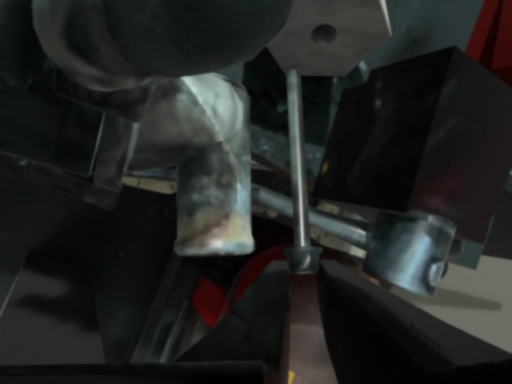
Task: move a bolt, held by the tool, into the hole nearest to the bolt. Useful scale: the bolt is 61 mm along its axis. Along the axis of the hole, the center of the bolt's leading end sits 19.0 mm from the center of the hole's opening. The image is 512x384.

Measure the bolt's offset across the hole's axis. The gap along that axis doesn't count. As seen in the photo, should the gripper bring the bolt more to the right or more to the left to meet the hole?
It should bring it more to the right.
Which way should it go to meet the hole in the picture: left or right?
Right
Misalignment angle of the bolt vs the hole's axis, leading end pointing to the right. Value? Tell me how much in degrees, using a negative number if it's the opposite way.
-1
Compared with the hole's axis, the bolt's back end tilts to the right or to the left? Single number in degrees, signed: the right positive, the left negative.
1
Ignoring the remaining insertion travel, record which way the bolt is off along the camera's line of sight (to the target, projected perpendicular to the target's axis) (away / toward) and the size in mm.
Toward, 4 mm
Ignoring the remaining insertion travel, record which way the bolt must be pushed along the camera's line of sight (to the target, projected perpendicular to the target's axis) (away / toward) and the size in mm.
Away, 4 mm
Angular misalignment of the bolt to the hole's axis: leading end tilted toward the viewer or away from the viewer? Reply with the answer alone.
toward
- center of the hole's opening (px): [323, 34]
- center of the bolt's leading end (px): [293, 72]
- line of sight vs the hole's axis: 42°
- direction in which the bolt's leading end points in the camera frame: [-0.02, -0.96, 0.28]
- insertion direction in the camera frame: [0.02, -0.90, 0.44]
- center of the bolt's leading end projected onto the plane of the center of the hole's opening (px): [292, 28]
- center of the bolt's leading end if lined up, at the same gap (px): [327, 78]
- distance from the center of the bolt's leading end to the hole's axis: 11 mm
